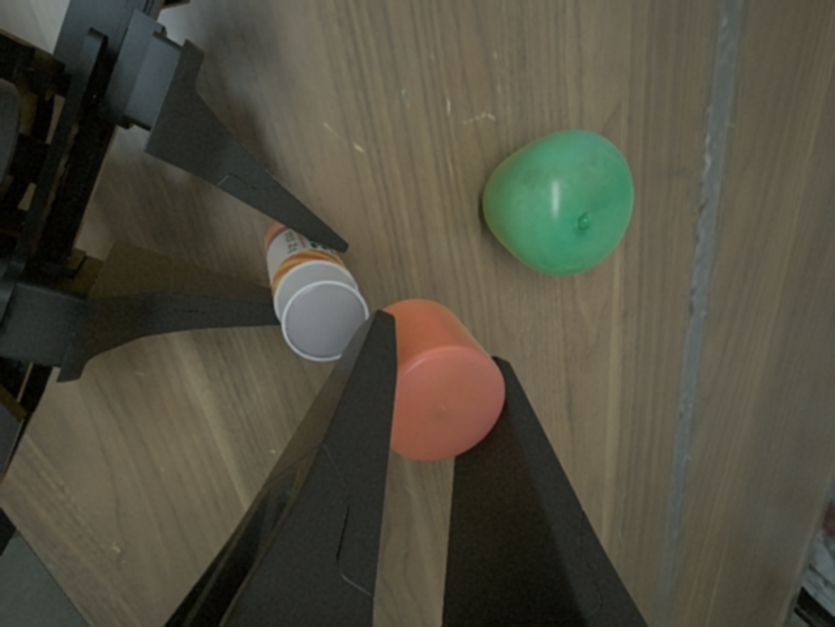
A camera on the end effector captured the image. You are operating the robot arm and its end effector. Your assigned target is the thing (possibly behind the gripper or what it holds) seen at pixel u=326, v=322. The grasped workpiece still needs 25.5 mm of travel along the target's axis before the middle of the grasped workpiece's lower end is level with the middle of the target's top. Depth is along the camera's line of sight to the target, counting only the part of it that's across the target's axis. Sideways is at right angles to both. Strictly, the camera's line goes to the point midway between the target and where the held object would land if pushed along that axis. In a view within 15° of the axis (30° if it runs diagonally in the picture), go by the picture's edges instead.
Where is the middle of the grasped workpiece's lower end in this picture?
(411, 350)
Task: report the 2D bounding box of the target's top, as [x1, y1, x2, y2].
[281, 281, 369, 361]
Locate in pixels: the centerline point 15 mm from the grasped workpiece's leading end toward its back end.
(429, 382)
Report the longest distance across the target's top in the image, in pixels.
89
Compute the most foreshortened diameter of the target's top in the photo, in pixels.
79
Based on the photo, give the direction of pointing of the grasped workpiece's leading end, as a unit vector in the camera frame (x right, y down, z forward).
[-0.28, -0.39, 0.88]
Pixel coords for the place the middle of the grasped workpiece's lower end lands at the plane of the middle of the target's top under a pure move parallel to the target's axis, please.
(383, 313)
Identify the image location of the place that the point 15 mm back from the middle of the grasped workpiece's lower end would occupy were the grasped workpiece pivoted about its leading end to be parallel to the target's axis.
(433, 380)
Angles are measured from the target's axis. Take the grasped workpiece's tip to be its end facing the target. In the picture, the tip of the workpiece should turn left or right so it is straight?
left
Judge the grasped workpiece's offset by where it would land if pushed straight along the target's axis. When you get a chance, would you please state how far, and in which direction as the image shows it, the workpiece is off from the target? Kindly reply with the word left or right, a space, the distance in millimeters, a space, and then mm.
right 15.4 mm
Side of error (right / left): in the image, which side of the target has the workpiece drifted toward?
Right
